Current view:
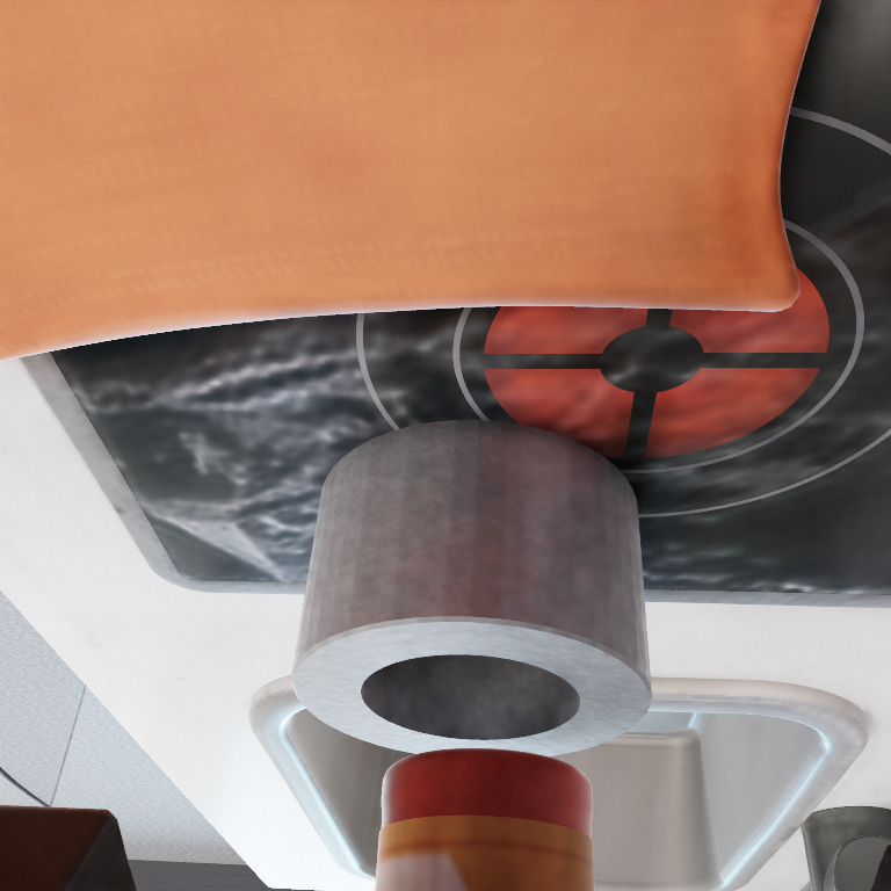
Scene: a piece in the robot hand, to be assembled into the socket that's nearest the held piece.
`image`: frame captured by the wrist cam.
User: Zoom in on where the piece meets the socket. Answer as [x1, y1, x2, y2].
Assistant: [300, 491, 700, 891]
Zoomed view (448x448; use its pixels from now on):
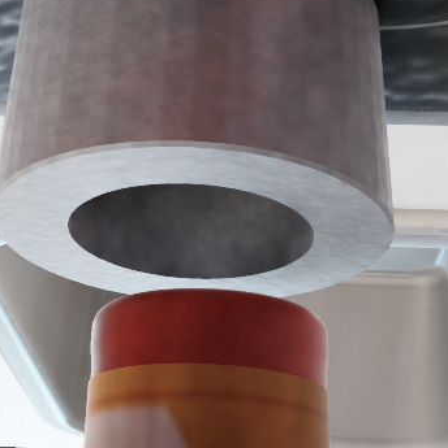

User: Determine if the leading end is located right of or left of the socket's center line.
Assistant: Right
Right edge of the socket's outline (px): [314, 241]
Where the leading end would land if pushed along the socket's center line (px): [212, 245]
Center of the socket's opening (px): [190, 235]

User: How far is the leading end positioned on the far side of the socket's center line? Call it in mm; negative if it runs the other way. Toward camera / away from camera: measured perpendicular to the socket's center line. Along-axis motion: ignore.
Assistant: 3.7

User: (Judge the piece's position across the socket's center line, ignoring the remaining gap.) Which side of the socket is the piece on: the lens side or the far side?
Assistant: the far side
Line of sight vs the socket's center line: 68 degrees

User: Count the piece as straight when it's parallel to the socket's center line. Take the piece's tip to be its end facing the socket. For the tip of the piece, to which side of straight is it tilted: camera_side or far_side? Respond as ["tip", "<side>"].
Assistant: ["tip", "camera_side"]
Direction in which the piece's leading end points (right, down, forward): [0.05, -0.83, 0.56]
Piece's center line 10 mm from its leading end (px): [208, 387]
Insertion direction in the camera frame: [0.06, -0.80, 0.60]
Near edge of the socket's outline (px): [190, 183]
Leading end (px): [210, 316]
